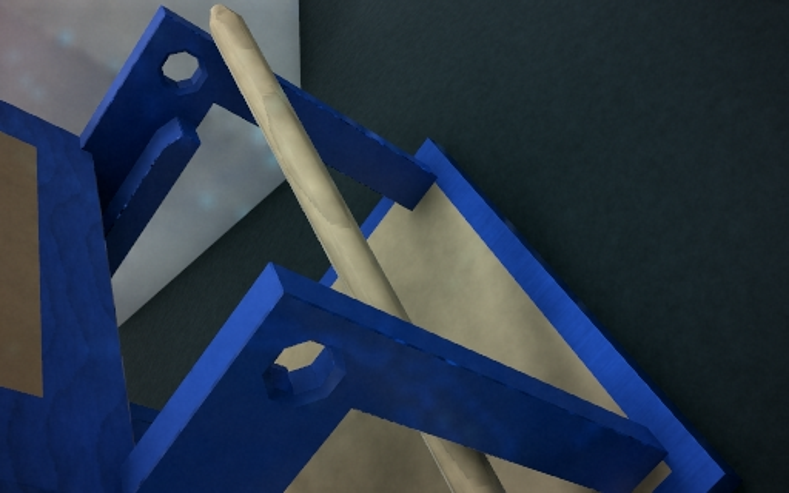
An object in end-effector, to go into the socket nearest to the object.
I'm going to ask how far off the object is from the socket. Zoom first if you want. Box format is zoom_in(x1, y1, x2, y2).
zoom_in(130, 0, 290, 160)
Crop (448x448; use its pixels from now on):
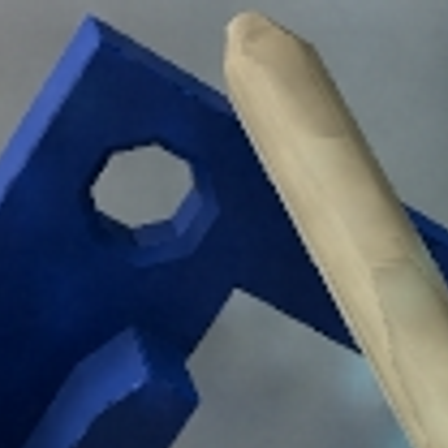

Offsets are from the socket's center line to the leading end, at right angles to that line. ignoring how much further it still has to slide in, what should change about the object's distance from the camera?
make it farther

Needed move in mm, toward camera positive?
-14.1 mm

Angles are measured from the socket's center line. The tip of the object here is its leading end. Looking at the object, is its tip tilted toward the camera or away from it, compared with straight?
toward

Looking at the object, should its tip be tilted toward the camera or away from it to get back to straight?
away

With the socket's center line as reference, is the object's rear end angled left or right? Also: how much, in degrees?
0 deg

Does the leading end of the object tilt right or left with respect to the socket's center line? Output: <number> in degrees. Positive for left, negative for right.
0
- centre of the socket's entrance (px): (148, 201)
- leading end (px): (245, 25)
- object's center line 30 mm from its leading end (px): (381, 276)
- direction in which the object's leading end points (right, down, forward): [-0.45, -0.80, 0.40]
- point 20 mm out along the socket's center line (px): (185, 288)
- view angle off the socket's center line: 23 deg

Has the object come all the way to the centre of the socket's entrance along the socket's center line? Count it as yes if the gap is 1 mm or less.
no
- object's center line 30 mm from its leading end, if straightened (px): (320, 147)
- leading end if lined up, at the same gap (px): (163, 235)
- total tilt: 27 deg
